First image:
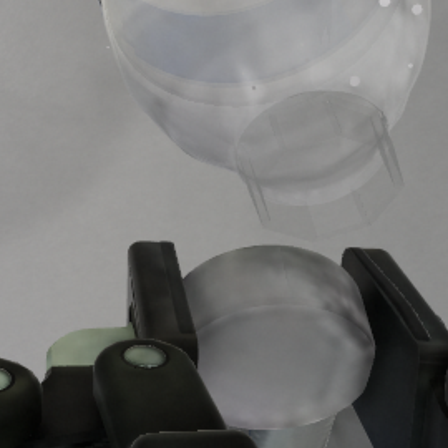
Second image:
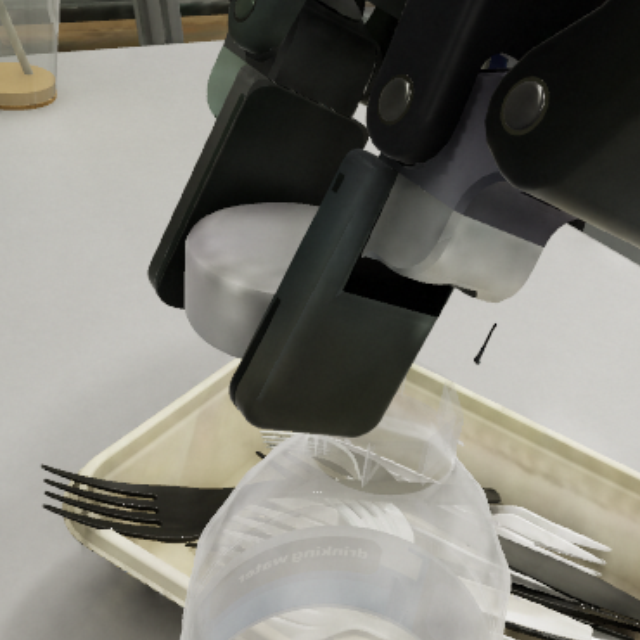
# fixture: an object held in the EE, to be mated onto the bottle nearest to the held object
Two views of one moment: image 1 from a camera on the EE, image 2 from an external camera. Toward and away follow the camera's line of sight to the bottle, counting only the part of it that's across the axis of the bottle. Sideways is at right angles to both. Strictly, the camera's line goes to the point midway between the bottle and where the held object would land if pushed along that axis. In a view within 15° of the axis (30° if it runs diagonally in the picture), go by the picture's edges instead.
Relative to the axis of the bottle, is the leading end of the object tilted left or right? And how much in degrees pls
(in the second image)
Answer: Right, 1°
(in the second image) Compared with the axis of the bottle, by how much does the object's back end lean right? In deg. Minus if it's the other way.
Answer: -1
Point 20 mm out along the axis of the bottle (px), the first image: (362,286)
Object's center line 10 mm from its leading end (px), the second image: (293,255)
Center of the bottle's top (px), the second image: (390,397)
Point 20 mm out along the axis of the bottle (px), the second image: (411,294)
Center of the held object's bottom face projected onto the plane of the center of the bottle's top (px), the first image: (246,250)
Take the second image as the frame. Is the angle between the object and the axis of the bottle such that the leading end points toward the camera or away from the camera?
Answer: Toward
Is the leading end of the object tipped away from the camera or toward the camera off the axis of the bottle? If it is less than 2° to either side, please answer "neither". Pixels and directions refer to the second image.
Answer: Toward
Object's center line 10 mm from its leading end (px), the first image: (271,361)
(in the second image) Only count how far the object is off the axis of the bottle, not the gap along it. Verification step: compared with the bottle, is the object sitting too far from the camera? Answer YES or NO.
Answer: YES
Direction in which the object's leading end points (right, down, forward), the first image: [0.04, -0.61, 0.79]
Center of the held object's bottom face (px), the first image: (261,308)
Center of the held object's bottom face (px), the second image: (288,313)
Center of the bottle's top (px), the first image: (326,187)
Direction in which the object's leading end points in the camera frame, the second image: [-0.19, 0.85, 0.49]
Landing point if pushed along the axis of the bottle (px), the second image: (282,377)
